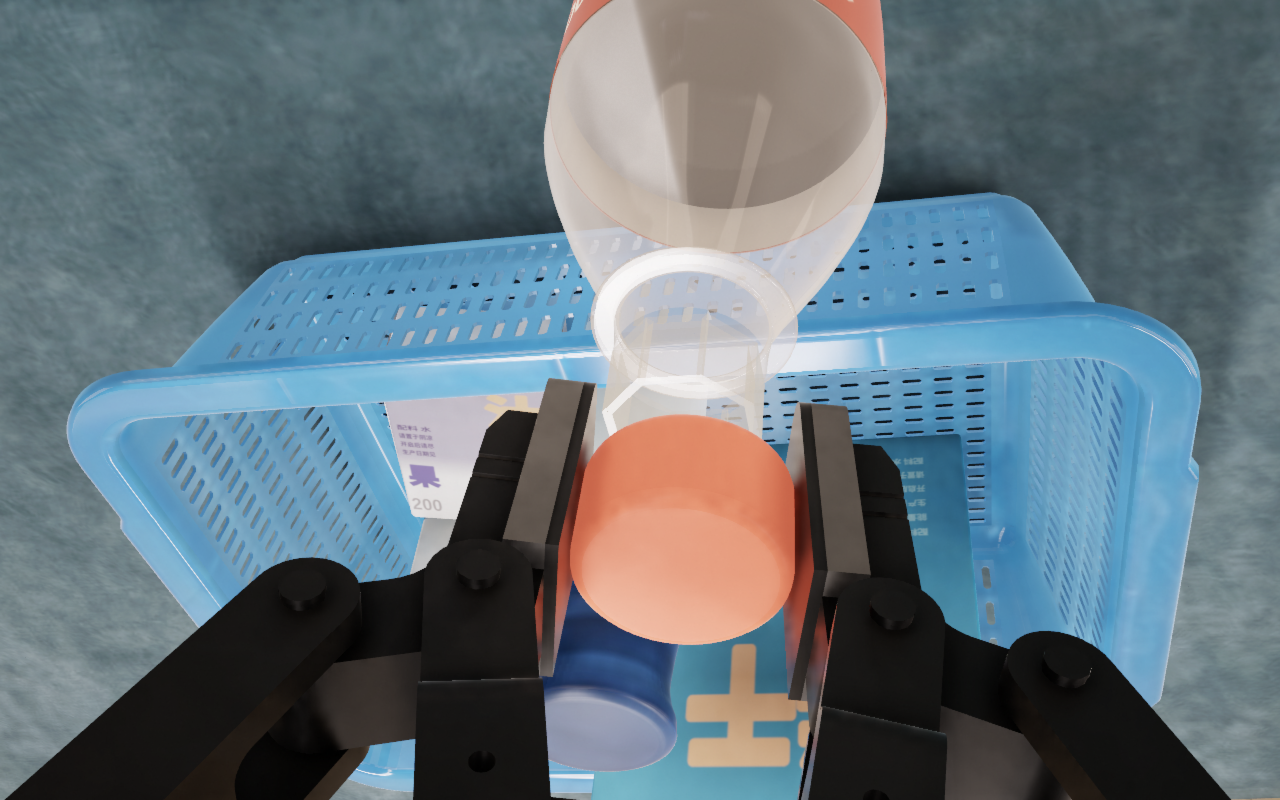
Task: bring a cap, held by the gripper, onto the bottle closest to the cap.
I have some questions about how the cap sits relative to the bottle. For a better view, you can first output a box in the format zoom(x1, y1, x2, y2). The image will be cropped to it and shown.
zoom(440, 260, 830, 650)
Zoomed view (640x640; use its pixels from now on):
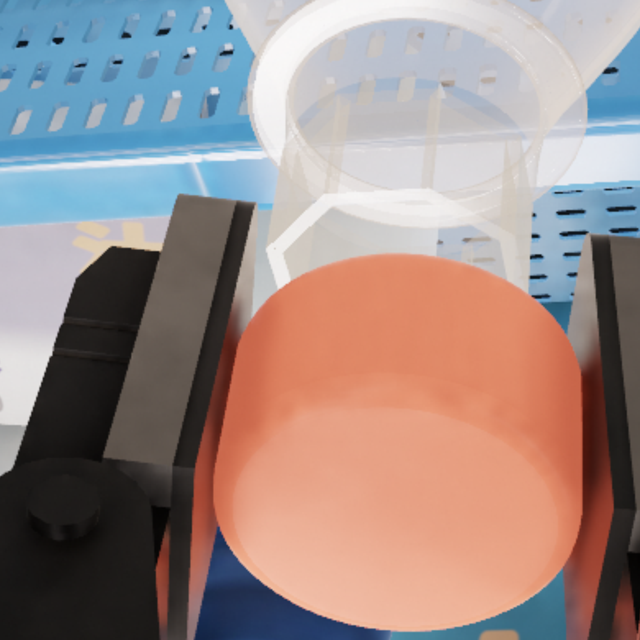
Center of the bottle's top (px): (397, 278)
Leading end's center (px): (407, 373)
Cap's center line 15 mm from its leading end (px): (396, 506)
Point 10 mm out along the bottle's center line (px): (389, 364)
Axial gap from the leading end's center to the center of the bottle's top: 13.4 mm
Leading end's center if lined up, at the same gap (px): (386, 395)
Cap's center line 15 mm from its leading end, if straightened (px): (394, 520)
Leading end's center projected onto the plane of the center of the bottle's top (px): (418, 256)
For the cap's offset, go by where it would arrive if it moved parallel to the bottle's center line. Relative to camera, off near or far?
Near
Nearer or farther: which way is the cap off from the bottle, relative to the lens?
Nearer
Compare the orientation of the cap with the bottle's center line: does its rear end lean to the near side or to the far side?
Near side
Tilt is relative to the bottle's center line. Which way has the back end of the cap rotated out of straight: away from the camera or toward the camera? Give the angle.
Toward the camera, 7°
